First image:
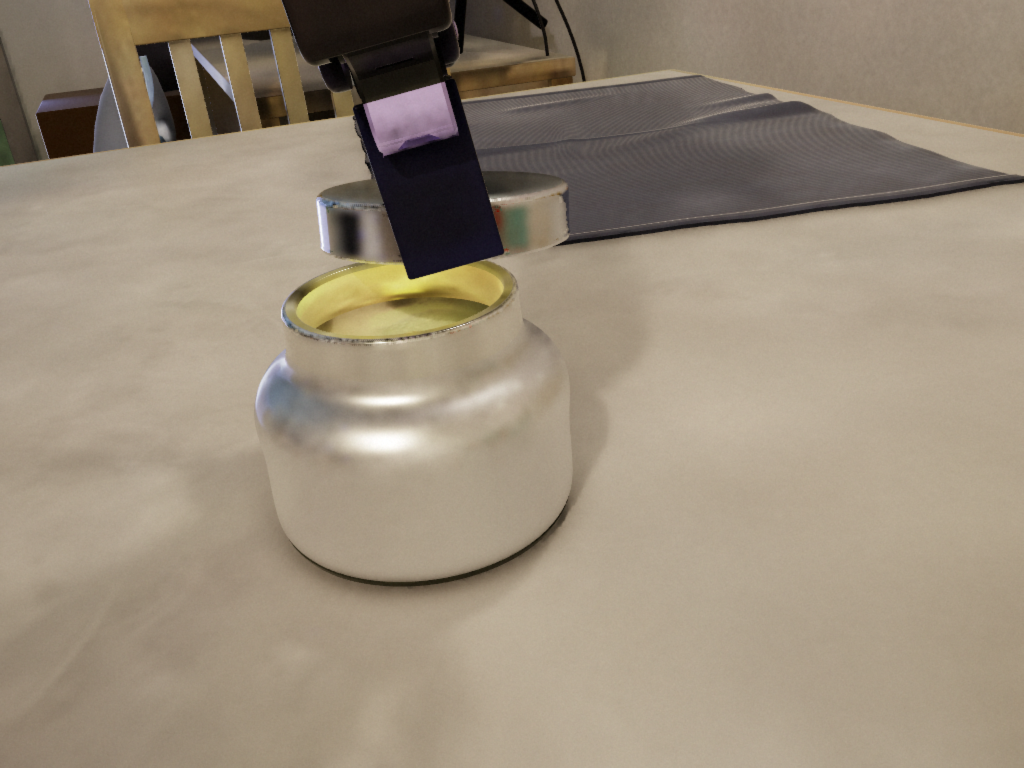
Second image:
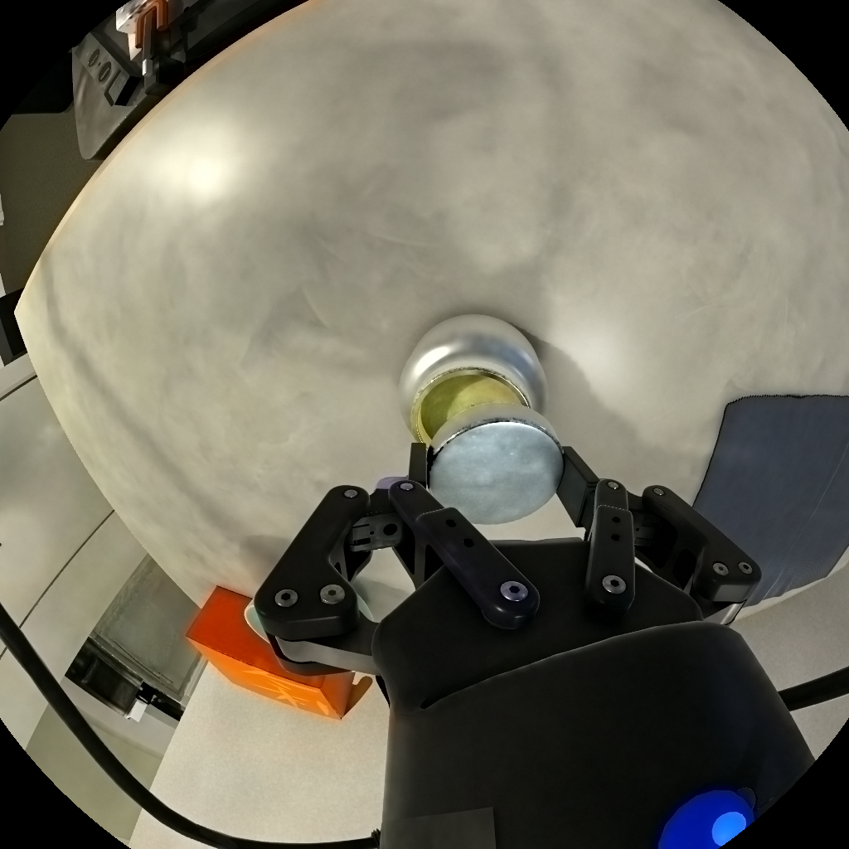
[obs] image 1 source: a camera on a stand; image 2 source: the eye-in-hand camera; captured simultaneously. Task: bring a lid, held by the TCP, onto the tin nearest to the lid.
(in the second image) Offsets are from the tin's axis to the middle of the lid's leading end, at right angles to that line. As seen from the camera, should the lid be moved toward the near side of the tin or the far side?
near
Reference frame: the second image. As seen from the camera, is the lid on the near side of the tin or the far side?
far
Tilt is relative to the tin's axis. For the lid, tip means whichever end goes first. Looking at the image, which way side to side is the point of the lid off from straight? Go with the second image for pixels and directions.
Left
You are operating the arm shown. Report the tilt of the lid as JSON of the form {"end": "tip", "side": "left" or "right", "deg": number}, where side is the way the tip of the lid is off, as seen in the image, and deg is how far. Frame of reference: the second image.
{"end": "tip", "side": "left", "deg": 7}
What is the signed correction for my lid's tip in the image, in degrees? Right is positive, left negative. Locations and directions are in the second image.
7°
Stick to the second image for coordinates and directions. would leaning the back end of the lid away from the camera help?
no
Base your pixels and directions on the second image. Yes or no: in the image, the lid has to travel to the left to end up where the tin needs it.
Yes
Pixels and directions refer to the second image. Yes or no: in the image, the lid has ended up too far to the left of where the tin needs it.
No
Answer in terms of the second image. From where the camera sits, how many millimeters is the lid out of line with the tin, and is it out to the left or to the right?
10.9 mm, to the right
